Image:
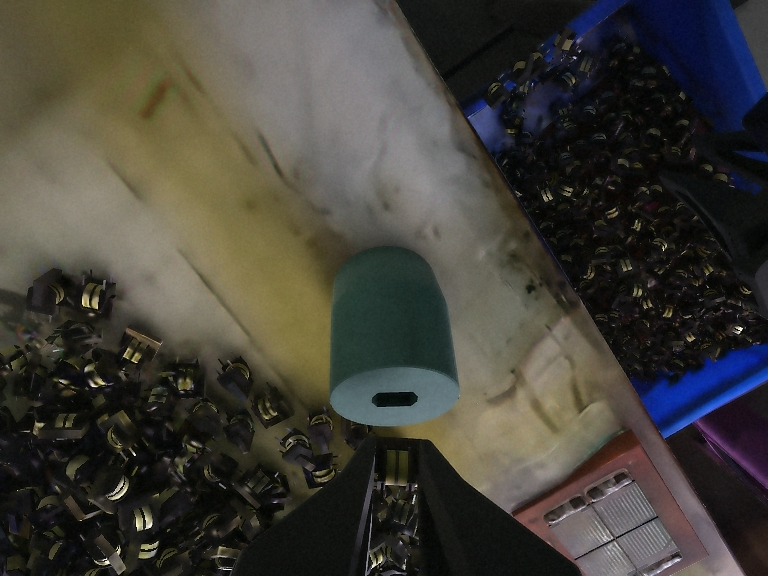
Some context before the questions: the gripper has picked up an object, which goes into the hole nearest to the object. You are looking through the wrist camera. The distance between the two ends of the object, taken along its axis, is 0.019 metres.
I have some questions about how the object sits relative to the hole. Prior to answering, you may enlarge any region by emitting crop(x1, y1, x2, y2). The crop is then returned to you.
crop(290, 380, 460, 550)
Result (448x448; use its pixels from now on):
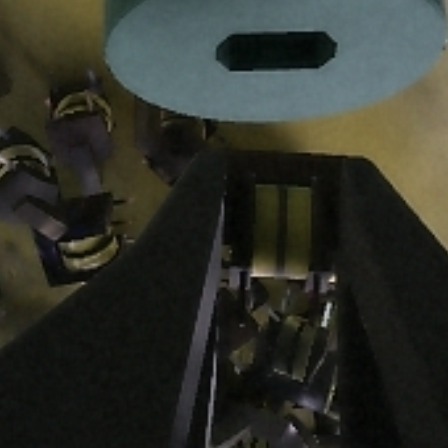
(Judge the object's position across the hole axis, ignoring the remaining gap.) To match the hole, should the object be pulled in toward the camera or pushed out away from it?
Pushed out
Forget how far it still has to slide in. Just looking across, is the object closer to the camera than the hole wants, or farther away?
closer
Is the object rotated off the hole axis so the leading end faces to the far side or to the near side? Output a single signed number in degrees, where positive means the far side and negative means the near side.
-4.1
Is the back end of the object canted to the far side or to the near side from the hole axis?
Far side
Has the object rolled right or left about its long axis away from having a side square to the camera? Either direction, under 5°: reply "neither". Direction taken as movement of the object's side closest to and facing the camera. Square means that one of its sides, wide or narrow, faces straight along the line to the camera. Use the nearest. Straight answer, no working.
neither
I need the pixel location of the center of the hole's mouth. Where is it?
[276, 51]
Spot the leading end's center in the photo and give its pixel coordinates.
[283, 156]
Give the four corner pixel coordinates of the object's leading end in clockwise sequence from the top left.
[220, 148], [347, 155], [344, 164], [220, 157]
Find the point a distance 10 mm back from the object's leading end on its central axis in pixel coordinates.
[280, 241]
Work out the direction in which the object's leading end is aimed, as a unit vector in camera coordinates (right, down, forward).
[0.05, -0.83, 0.56]
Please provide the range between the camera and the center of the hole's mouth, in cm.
18.8 cm
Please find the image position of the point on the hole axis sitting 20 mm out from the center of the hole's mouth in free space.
[285, 201]
